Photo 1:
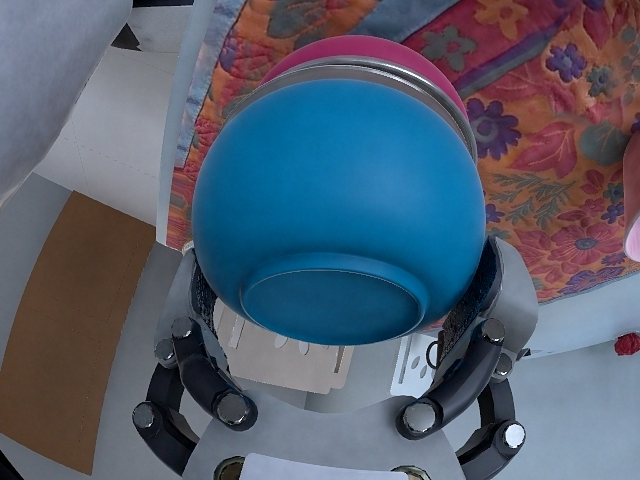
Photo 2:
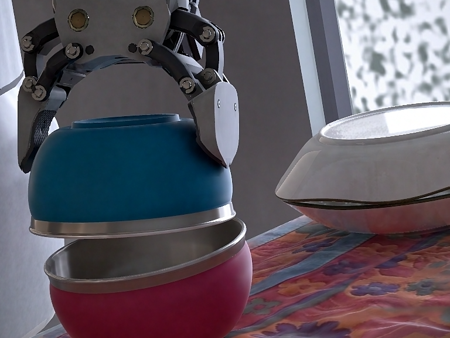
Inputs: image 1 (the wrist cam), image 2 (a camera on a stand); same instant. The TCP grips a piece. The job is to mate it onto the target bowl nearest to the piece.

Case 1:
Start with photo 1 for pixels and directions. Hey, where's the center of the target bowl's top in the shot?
(353, 173)

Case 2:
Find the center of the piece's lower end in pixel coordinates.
(340, 192)

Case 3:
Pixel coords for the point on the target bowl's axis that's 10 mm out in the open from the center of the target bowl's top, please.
(351, 188)

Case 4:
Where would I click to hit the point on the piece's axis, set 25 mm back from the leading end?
(337, 234)

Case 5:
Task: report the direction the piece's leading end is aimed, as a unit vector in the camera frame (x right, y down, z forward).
[0.09, -0.78, 0.62]

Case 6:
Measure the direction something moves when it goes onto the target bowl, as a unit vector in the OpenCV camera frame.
[0.16, -0.86, 0.49]

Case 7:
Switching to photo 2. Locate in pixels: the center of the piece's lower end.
(133, 222)

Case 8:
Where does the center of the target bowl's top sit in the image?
(144, 244)

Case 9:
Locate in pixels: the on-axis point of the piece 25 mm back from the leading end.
(129, 180)

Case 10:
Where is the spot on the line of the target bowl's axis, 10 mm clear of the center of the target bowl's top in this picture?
(141, 227)

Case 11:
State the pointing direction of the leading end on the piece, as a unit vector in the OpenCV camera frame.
[0.07, 0.99, 0.09]

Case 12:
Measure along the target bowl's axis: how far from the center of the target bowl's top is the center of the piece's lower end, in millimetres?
13.8 mm

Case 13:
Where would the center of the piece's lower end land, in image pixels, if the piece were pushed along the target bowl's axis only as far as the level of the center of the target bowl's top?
(137, 244)

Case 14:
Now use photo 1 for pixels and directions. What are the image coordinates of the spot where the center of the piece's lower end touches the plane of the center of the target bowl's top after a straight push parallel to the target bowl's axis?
(343, 171)

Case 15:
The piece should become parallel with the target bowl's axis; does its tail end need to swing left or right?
Left

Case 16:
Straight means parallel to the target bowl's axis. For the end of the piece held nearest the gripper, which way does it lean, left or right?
right

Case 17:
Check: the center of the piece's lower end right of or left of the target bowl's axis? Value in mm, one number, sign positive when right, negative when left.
-4.9

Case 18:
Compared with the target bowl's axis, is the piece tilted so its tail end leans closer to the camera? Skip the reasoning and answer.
Yes

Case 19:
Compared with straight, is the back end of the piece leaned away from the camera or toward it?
Toward the camera
